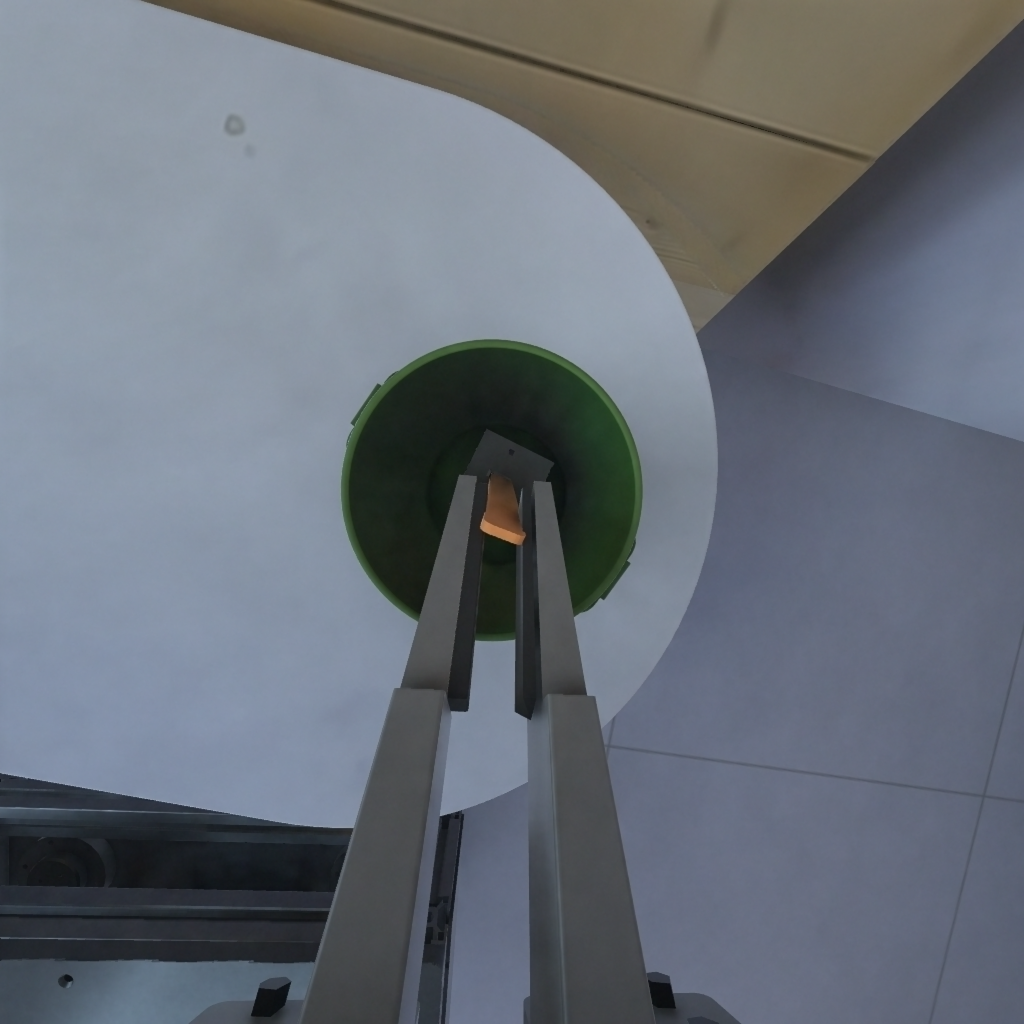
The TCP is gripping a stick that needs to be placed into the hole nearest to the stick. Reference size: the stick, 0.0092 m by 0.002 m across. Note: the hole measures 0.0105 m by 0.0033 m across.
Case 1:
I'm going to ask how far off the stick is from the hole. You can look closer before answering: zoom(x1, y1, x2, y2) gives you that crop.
zoom(460, 430, 560, 530)
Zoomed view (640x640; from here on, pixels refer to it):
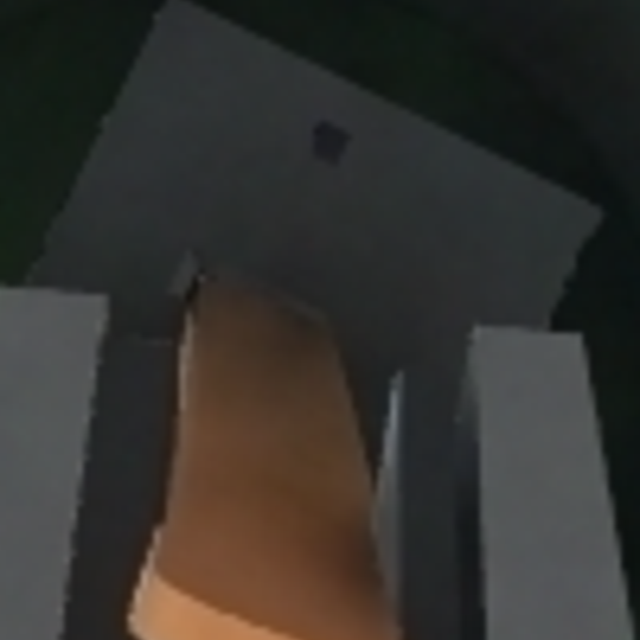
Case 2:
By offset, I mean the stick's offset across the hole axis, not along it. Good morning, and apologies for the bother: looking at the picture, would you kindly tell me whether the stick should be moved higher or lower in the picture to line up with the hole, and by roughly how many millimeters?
Higher, by 0.8 mm
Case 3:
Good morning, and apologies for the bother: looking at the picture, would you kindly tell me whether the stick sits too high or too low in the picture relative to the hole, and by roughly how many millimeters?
Too low, by 0.8 mm
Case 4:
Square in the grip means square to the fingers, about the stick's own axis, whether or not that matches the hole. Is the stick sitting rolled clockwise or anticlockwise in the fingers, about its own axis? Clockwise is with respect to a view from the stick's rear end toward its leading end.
clockwise
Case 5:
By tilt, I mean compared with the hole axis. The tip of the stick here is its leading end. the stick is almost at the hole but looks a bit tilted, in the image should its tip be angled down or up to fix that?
its tip should be angled down.
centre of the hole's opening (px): [248, 303]
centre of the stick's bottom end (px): [261, 314]
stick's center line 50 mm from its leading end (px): [269, 488]
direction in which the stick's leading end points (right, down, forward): [-0.04, -0.25, 0.97]
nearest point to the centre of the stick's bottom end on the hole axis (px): [248, 301]
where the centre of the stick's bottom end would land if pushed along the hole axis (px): [261, 315]
